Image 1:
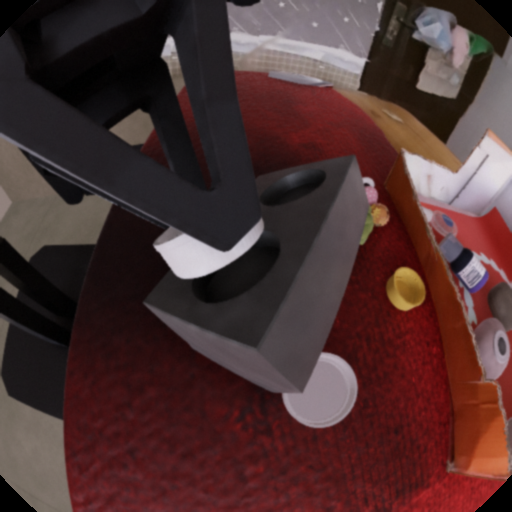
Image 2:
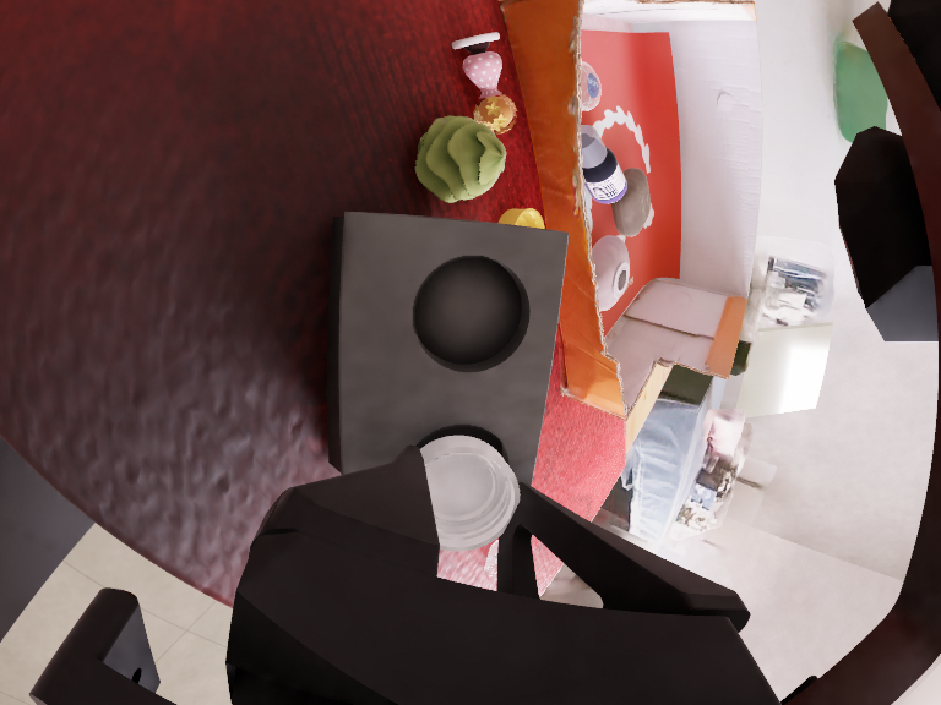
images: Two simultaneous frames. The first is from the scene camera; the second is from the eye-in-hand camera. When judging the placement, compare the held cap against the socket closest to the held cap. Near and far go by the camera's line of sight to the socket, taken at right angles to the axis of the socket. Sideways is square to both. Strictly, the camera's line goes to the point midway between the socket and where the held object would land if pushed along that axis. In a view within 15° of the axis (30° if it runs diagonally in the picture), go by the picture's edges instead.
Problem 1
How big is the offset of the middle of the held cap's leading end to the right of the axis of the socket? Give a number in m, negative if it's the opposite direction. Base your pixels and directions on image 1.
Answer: -0.0011
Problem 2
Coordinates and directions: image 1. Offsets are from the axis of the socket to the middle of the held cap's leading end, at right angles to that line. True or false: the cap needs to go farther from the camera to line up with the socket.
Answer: False
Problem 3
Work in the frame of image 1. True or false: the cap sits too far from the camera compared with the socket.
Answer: True
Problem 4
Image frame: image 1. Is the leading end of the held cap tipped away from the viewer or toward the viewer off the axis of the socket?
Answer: Toward
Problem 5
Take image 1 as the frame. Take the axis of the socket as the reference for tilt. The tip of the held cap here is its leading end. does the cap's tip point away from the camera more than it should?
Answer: no
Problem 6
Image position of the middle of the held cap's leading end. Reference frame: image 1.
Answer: [220, 249]
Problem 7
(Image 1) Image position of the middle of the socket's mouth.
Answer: [233, 262]
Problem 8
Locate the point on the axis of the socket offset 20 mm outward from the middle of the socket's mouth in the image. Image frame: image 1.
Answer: [200, 215]
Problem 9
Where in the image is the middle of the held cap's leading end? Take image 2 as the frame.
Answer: [456, 482]
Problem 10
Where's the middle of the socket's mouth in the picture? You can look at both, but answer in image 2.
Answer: [458, 471]
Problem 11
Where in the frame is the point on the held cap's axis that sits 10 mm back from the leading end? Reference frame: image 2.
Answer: [459, 496]
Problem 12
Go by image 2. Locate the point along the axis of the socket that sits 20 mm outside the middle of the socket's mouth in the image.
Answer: [469, 507]
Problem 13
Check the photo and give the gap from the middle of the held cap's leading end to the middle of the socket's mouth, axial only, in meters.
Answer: 0.0062
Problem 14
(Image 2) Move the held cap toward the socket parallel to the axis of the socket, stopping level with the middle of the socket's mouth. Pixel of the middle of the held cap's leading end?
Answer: [453, 472]
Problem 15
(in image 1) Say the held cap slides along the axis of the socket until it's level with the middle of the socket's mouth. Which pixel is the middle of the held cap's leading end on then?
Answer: [229, 262]
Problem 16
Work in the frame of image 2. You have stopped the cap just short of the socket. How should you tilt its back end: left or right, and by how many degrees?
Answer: Right, 2°
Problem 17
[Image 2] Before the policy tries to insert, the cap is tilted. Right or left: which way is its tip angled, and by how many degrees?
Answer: Right, 2 degrees
